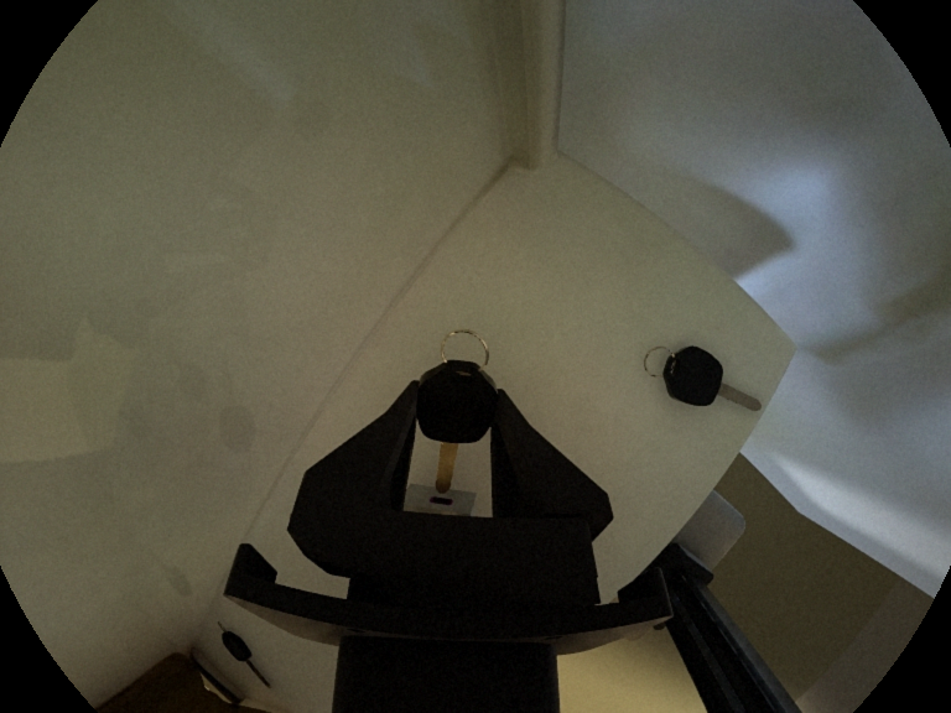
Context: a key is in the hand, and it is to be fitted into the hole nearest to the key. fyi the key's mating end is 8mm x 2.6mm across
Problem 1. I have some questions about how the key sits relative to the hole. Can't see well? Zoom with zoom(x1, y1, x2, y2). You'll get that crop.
zoom(390, 410, 520, 540)
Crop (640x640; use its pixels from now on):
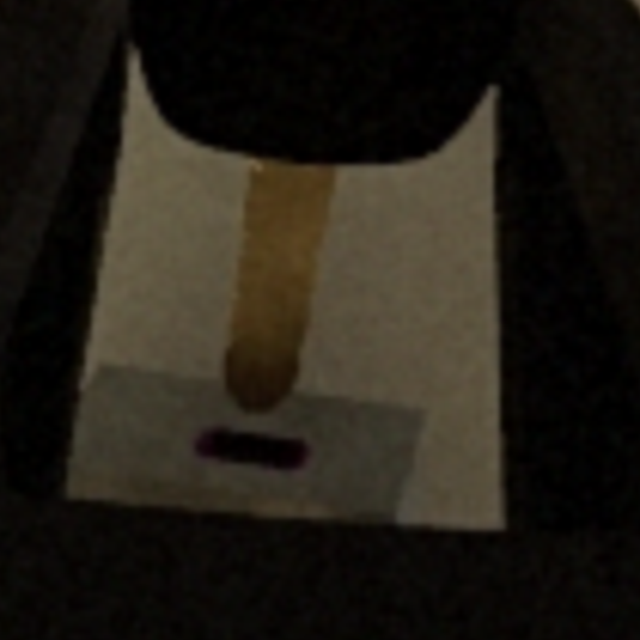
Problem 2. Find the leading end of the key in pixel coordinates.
(254,407)
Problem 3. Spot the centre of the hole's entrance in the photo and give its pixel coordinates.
(251,448)
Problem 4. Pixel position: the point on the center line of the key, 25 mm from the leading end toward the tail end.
(281,243)
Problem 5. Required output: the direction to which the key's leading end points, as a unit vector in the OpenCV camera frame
[-0.16, 0.87, 0.46]
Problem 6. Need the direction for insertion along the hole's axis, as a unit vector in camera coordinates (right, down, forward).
[-0.03, 0.96, 0.28]
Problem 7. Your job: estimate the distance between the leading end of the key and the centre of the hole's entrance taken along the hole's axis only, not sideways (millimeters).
3.9
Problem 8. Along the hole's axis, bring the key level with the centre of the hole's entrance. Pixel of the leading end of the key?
(255,435)
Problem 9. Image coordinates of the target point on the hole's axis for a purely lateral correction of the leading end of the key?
(250,420)
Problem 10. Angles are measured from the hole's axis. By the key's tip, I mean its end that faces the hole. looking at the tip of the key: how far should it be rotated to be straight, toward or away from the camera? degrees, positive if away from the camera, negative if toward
-12°
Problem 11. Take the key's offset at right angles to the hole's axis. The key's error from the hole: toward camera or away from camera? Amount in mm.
Away from camera, 2.3 mm.
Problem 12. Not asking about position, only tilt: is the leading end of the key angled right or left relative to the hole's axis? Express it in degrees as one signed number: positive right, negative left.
-7
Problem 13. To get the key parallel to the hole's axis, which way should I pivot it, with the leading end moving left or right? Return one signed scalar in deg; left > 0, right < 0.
-7
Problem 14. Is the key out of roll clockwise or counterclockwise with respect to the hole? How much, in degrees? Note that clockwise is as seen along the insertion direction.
Hard to tell from this view: probably between 6° clockwise and 25° counterclockwise. A closer look or another angle would help.
